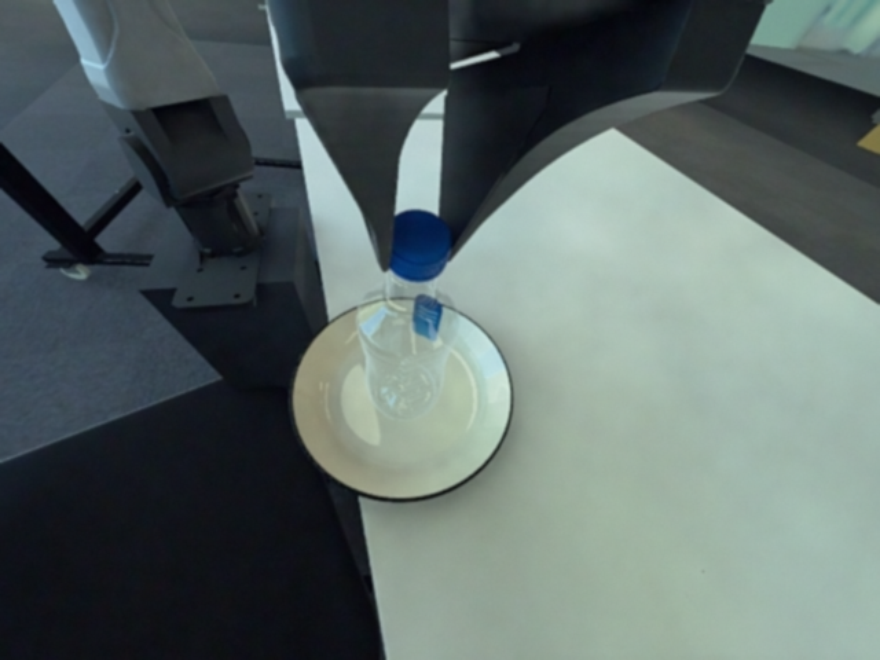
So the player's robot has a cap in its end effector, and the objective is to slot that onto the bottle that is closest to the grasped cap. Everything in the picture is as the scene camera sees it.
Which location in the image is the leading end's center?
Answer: [416, 255]
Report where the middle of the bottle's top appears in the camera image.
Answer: [412, 269]
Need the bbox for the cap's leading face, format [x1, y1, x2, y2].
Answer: [384, 230, 446, 283]
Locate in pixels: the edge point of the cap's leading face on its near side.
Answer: [413, 282]
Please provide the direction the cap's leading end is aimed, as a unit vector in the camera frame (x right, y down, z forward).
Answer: [-0.18, 0.38, 0.91]
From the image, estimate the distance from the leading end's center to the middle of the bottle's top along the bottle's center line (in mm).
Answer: 7.2
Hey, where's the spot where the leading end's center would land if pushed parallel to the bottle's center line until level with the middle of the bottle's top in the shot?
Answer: [415, 266]
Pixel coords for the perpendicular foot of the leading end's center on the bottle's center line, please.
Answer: [413, 258]
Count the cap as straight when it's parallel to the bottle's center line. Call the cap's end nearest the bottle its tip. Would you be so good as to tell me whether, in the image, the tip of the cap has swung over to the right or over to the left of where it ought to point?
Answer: It has swung 3° over to the left.
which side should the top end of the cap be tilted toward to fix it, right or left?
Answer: left
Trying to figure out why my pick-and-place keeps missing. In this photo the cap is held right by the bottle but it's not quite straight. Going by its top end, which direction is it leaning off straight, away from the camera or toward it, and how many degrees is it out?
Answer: Toward the camera, 14°
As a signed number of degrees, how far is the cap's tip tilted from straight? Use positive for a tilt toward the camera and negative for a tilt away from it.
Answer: -14°
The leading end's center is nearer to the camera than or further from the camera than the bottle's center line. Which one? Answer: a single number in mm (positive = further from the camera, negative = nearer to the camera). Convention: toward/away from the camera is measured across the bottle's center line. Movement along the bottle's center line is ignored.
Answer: +2.6
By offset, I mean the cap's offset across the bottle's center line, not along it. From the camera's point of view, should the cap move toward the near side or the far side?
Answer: Toward the near side.
